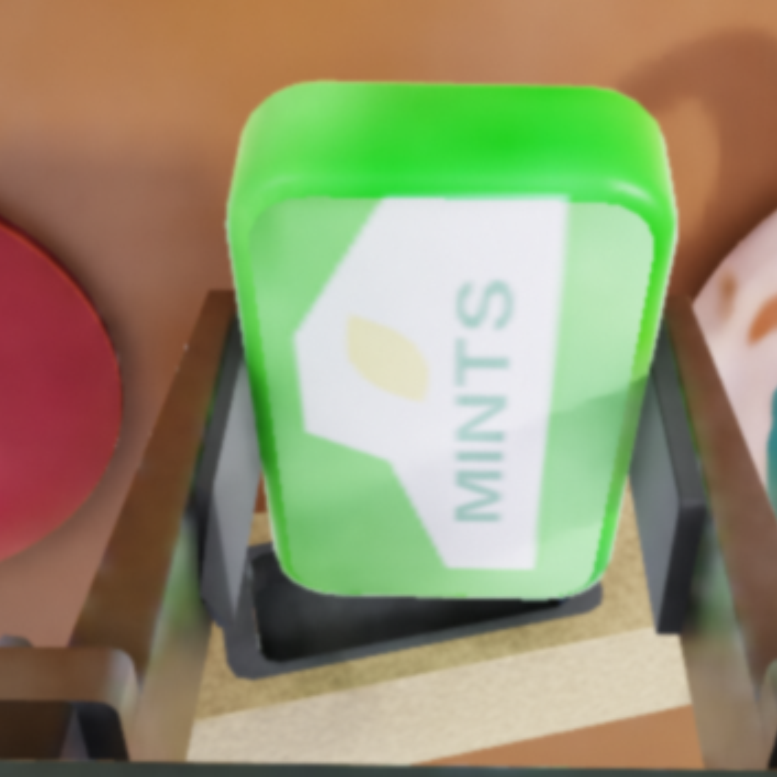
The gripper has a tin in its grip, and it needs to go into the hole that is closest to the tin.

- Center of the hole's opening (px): (407, 580)
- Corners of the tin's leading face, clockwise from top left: (318, 505), (567, 510), (573, 604), (309, 598)
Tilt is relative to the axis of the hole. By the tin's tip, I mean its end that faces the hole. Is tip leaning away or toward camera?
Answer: toward
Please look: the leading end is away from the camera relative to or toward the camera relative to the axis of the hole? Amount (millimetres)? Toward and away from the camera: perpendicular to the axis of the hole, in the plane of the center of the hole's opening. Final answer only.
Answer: Toward, 2.6 mm
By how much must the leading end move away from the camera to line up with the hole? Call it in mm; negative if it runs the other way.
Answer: 2.6
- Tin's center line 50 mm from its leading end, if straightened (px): (446, 351)
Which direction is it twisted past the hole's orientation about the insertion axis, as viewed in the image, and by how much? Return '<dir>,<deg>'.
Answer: clockwise,14
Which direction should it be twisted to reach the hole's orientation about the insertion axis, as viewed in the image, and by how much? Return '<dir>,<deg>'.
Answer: counterclockwise,14
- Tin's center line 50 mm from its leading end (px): (448, 341)
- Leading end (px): (442, 553)
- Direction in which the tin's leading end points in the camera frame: [-0.01, 0.66, 0.75]
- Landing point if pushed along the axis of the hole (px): (441, 592)
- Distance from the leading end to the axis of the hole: 6.4 mm
